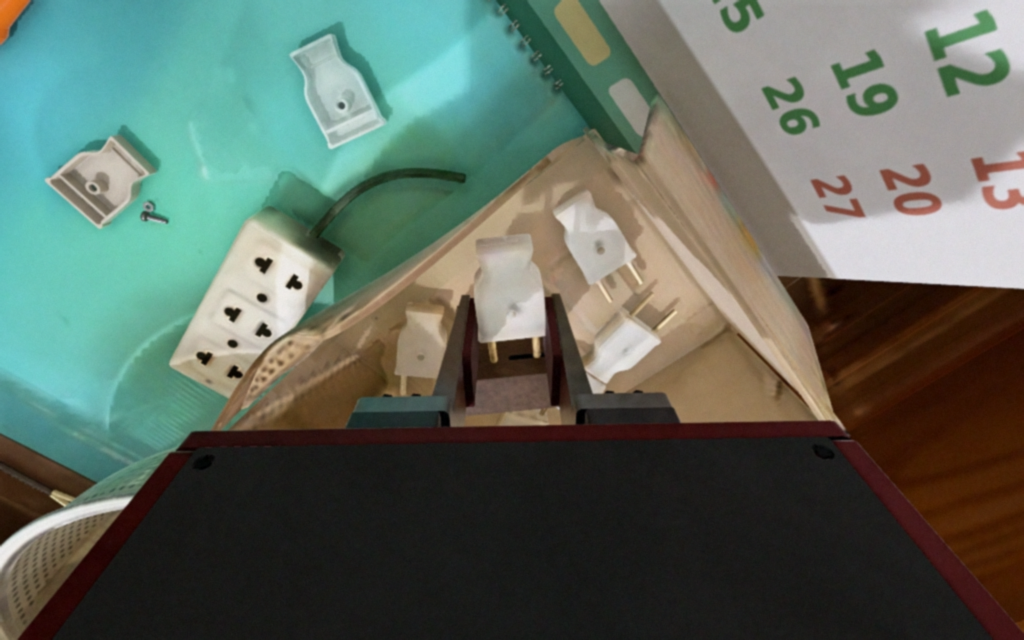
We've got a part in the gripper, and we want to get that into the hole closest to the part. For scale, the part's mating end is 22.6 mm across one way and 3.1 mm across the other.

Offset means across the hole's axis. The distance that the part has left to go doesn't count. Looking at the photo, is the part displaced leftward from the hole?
Yes
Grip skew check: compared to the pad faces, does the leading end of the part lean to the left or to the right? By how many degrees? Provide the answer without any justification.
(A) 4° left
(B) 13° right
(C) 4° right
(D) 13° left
C
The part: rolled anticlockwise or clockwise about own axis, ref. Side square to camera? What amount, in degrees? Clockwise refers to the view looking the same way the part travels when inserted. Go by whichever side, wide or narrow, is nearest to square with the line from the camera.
1° clockwise
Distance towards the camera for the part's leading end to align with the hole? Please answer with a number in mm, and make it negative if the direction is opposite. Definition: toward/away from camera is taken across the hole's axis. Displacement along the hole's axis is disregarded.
-3.7
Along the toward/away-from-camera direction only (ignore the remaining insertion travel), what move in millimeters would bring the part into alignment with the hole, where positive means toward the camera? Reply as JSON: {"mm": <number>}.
{"mm": -3.7}
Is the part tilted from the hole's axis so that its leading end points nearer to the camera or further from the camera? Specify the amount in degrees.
14° further
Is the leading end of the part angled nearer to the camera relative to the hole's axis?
no
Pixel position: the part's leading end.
[515, 358]
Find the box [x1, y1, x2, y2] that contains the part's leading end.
[490, 353, 540, 363]
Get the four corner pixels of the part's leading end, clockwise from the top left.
[490, 358], [540, 353], [540, 358], [490, 363]
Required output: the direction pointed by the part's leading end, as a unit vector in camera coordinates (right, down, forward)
[0.08, 0.74, 0.66]
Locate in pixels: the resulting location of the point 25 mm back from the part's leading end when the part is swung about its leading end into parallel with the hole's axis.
[510, 308]
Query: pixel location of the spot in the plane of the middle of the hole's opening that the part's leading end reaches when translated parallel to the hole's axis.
[515, 361]
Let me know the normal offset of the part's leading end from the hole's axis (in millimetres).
9.0
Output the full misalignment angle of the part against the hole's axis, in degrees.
14
